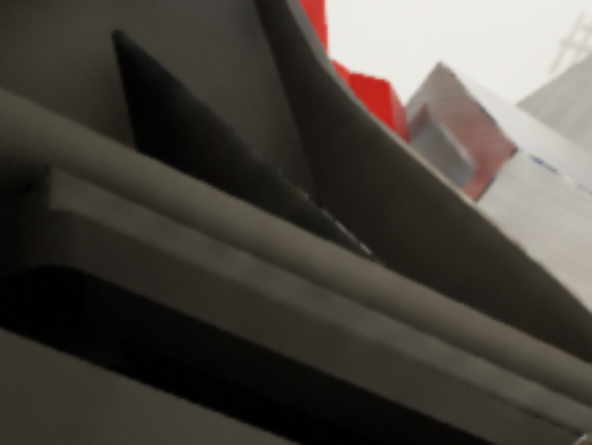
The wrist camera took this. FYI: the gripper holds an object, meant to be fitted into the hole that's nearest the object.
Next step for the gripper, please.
Swing the object's rear end 5 degrees towards the camera, pivoting on its leading end. Twist it 20 degrees counterclockwise, as seen from its rear end. Shift the object 0.5 mm down in the image and 3.1 mm towards the camera. Then slide it straight in.
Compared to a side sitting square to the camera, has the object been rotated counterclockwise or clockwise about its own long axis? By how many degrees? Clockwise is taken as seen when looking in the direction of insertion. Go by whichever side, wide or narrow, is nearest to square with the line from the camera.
33 degrees clockwise
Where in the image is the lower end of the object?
(398, 153)
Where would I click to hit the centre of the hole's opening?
(421, 172)
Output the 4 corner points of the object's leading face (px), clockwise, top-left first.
(378, 131), (409, 105), (418, 176), (386, 204)
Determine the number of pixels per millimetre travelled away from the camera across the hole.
5.2
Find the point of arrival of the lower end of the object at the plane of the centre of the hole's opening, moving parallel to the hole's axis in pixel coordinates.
(409, 160)
